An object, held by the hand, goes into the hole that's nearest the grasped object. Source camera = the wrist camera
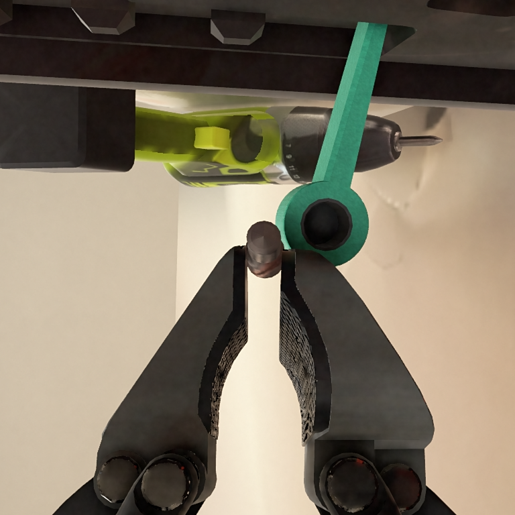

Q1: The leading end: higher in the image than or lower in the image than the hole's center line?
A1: lower
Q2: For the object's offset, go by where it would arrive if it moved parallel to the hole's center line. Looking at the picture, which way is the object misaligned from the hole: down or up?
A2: Down
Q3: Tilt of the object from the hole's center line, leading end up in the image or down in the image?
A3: down
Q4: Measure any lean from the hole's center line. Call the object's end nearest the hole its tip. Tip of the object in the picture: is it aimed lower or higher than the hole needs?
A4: lower
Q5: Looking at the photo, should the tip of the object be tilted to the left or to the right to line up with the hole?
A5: To the left.
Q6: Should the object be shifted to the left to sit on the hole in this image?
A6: No
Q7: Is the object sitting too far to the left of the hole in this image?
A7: Yes
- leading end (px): (265, 260)
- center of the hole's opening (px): (326, 224)
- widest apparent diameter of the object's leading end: 38 px
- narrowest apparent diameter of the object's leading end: 36 px
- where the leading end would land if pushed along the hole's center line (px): (264, 260)
